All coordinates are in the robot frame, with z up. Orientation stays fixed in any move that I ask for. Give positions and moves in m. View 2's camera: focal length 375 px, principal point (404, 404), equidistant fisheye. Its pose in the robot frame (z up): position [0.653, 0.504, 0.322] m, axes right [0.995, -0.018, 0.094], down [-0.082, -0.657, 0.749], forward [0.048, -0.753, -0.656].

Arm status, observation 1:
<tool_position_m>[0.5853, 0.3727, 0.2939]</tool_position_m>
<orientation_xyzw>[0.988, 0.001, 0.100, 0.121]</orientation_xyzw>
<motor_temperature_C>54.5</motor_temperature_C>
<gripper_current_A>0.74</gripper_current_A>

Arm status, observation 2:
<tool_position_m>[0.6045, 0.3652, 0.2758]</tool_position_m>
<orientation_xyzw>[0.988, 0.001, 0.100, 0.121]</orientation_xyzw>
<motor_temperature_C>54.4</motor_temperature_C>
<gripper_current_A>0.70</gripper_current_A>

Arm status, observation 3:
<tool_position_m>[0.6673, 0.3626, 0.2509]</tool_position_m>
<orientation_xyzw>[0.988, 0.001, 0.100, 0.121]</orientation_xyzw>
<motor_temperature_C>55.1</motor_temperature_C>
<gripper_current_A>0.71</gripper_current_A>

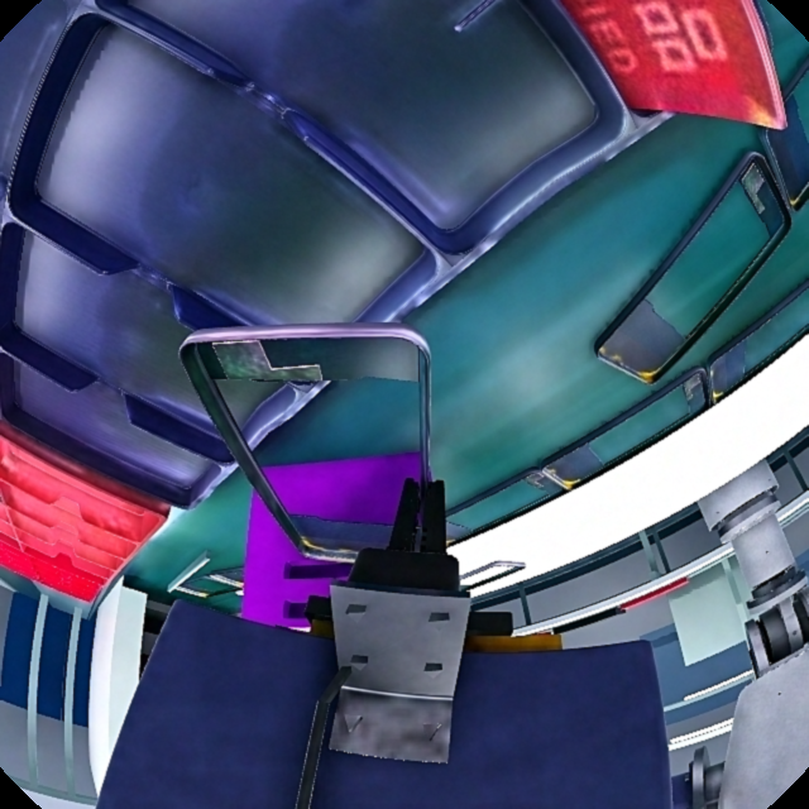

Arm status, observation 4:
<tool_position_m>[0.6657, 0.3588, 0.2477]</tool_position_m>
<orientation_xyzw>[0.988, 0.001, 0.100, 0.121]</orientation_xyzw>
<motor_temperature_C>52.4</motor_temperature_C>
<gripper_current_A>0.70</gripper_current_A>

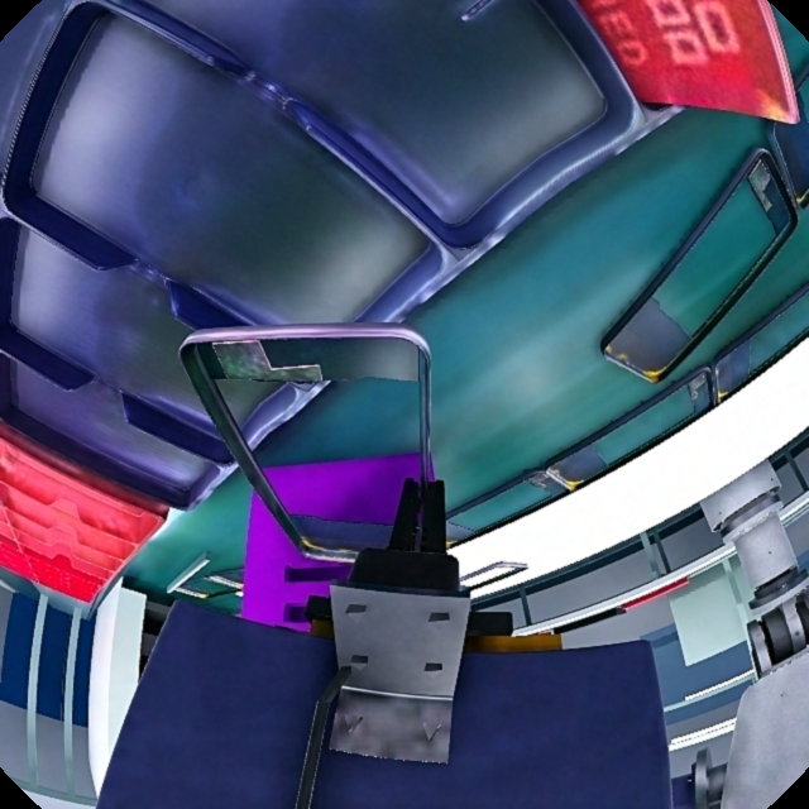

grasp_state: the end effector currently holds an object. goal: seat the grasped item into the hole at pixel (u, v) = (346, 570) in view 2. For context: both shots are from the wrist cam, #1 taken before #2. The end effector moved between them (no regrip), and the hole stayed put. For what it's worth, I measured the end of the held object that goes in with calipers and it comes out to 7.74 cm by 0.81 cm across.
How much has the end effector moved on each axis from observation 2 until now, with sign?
[0.0612, -0.0064, -0.0281]
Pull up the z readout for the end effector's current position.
0.2477
